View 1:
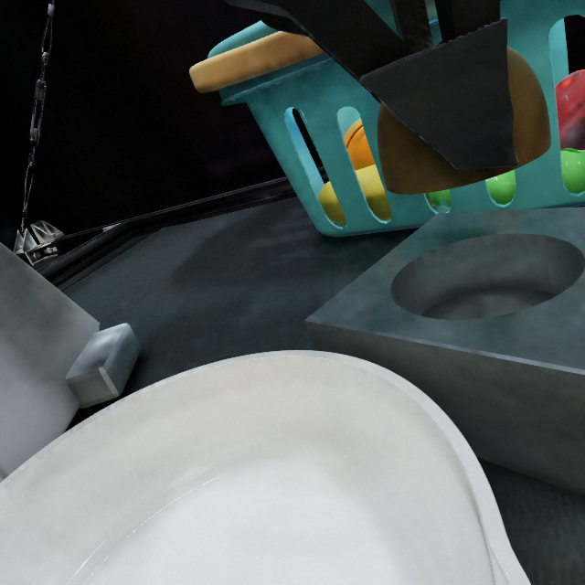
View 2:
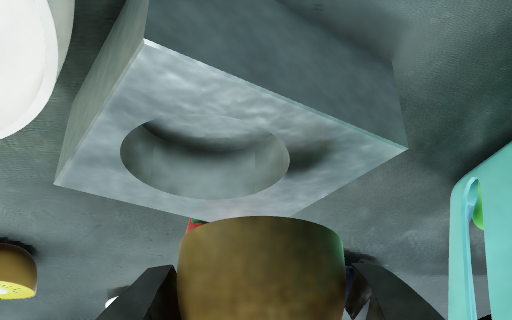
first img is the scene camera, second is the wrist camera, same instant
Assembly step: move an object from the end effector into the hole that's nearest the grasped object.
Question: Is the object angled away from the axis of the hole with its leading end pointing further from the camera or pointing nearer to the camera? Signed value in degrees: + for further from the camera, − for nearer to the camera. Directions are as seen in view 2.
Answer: 0.6
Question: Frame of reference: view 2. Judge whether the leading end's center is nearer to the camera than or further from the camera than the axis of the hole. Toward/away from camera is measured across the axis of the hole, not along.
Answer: Further
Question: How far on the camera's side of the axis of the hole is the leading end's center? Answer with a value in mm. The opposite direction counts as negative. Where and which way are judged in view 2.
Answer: -0.9
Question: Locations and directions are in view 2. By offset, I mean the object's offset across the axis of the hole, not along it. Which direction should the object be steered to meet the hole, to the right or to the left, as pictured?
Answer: It should be steered to the left.
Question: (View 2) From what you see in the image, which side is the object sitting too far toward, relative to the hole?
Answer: The right
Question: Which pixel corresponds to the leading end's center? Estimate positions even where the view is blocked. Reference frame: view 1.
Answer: [463, 167]
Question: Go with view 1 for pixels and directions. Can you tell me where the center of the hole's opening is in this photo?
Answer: [479, 271]
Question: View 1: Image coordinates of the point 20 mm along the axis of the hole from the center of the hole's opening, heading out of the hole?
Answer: [468, 206]
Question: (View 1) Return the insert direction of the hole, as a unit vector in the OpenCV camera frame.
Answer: [0.31, 0.87, 0.39]
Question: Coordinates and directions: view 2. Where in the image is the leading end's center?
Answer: [259, 246]
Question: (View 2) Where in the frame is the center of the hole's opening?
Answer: [205, 163]
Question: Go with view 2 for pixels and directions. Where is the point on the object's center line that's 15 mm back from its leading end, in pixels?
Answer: [260, 299]
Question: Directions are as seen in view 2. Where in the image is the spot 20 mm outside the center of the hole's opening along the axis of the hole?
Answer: [201, 223]
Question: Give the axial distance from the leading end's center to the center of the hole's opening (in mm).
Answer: 26.5 mm
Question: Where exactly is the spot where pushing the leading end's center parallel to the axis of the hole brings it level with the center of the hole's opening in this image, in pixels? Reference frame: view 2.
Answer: [258, 165]
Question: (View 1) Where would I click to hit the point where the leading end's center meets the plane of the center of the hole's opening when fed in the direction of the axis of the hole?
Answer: [477, 248]
